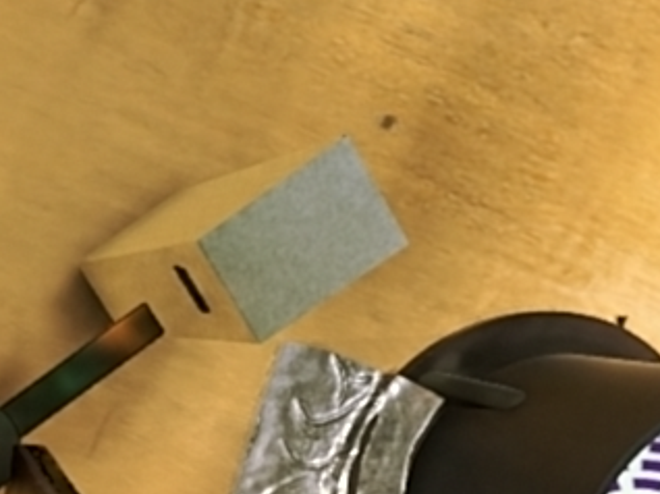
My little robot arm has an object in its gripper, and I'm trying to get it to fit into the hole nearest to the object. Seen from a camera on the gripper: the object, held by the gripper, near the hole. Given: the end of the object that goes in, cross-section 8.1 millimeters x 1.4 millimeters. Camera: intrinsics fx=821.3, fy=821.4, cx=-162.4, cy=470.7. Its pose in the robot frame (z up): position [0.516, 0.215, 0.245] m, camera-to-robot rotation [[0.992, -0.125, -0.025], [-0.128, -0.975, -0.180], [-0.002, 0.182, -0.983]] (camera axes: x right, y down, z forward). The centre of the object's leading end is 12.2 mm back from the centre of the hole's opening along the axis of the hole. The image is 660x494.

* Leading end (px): [156, 316]
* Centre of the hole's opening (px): [192, 289]
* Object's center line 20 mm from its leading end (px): [76, 376]
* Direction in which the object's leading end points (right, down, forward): [0.80, -0.60, -0.07]
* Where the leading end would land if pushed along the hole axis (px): [207, 280]
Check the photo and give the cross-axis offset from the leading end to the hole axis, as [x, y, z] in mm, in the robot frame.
[0.8, -1.5, -9.7]
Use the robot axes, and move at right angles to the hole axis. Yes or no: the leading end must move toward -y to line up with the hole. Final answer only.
Yes
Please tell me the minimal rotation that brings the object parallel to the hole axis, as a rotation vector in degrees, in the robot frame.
[1, -2, -1]
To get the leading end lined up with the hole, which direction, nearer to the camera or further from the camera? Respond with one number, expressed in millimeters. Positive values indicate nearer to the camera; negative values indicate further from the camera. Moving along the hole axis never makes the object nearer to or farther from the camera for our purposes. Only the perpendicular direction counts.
-9.8
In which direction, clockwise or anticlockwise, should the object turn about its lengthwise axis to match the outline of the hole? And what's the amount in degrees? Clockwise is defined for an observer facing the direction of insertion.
2° clockwise
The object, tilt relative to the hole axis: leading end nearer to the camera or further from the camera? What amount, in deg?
2° further
